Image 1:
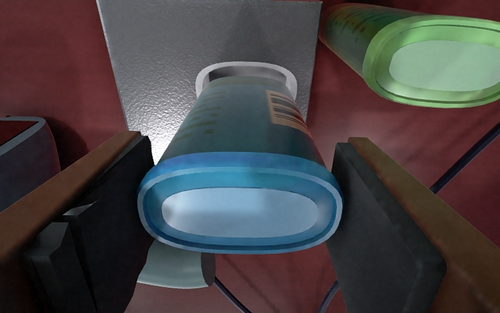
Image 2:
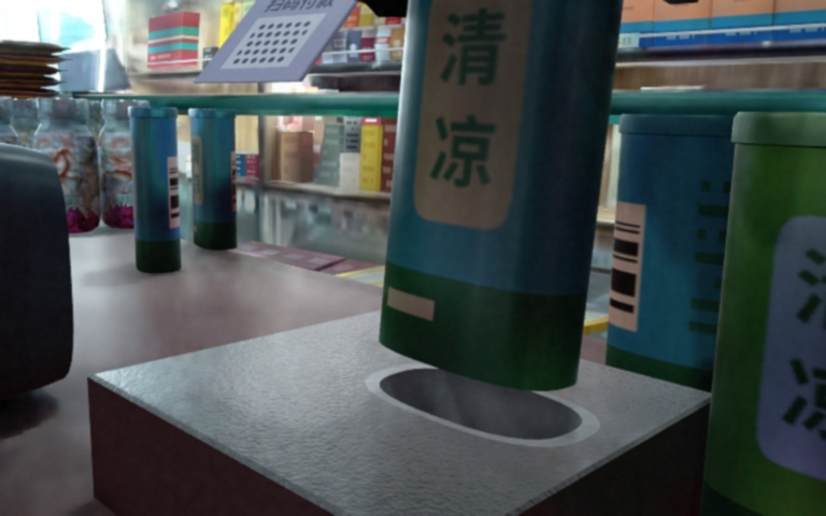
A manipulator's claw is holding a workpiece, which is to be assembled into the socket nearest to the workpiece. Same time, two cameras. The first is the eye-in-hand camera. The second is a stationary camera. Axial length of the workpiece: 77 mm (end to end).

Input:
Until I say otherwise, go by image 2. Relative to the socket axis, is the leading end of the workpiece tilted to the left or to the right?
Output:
left

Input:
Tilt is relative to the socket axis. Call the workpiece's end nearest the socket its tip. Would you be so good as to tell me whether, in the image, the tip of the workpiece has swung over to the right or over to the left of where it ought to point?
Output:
It has swung 3.7° over to the left.

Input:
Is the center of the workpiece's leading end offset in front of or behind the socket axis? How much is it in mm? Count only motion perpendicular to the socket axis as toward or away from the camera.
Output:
2 mm in front

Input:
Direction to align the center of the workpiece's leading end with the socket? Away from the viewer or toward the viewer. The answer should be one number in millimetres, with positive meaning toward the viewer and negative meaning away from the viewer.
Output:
-2

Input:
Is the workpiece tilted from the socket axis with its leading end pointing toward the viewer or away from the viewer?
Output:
toward

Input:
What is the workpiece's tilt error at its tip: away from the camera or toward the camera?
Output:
The tip is off by 2.8° toward the camera.

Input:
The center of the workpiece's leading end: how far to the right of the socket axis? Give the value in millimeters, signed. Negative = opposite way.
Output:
-1
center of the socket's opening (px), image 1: (246, 90)
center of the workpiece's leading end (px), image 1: (246, 100)
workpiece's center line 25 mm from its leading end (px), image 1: (245, 120)
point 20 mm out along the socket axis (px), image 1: (244, 107)
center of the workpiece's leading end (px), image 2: (472, 358)
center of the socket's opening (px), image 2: (475, 399)
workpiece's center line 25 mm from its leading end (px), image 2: (486, 218)
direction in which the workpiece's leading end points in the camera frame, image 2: [-0.09, 0.99, 0.14]
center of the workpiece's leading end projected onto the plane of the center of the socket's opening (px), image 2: (470, 402)
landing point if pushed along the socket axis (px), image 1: (247, 94)

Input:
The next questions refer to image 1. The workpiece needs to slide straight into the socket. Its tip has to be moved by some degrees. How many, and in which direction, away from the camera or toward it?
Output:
4.6 degrees, toward the camera.
